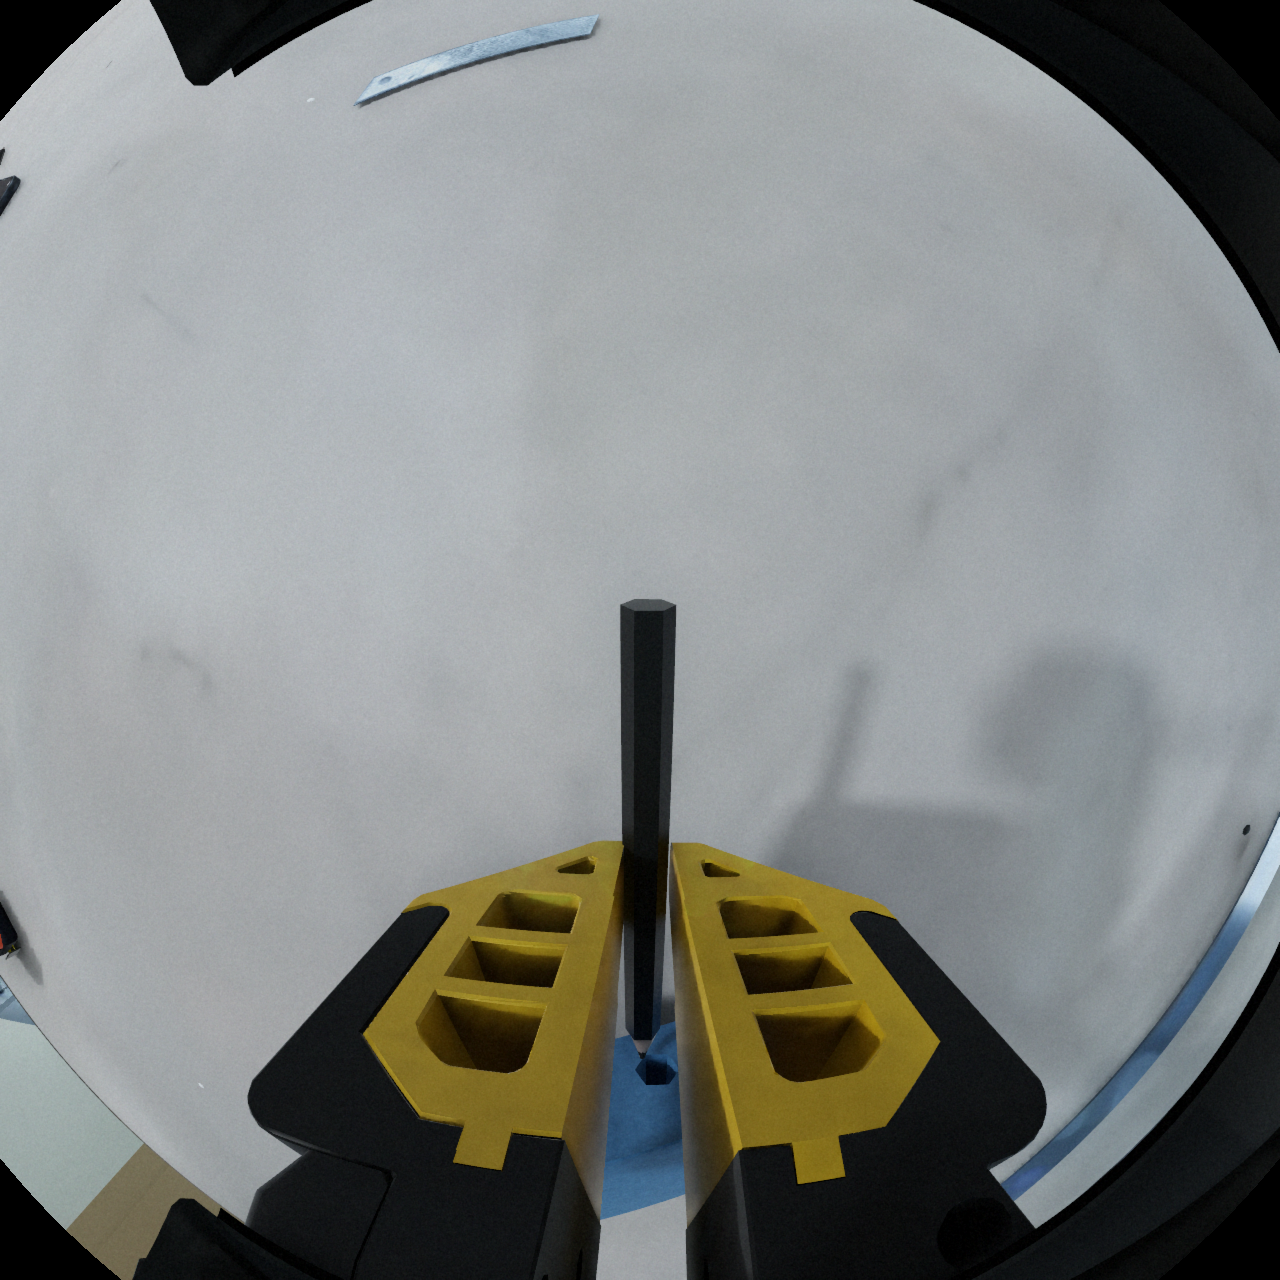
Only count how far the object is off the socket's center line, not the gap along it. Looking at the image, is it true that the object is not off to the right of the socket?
Yes
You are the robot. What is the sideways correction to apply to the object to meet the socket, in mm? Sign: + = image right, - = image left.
+3.5 mm
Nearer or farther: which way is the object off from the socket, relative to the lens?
Farther
